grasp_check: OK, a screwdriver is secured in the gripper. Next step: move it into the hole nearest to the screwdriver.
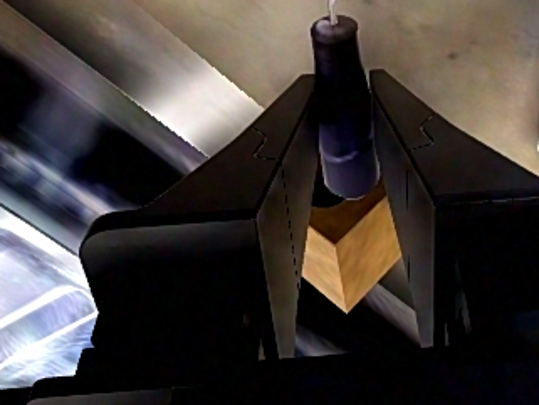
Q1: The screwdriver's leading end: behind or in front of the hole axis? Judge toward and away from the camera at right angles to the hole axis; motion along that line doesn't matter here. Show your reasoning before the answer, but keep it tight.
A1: Leading end at (353, 186), hole at (325, 185)
Gap along the axis ≈ 18.5 mm
Pushed straight in, it lands at (358, 228)
Its miss has a component of 47.6 px toward the viewer
Scale that way ≈ 2.64 px/mm
Offset = 47.6 / 2.64 = 18.0 mm
Final answer: In front
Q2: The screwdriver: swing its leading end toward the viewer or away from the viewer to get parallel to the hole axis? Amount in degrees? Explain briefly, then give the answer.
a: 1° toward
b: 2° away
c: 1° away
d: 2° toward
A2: If it were straight, the screwdriver would be seen about 40° from end-on
It's seen about 42° from end-on
Its tail end leans 42 - 40 = 2° away from the viewer, so its leading end points toward the viewer
Final answer: b
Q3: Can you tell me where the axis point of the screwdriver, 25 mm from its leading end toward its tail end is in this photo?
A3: (345, 121)
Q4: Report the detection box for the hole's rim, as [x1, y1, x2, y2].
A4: [299, 165, 351, 207]
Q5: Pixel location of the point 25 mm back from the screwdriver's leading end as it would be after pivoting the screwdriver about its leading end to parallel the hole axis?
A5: (344, 124)
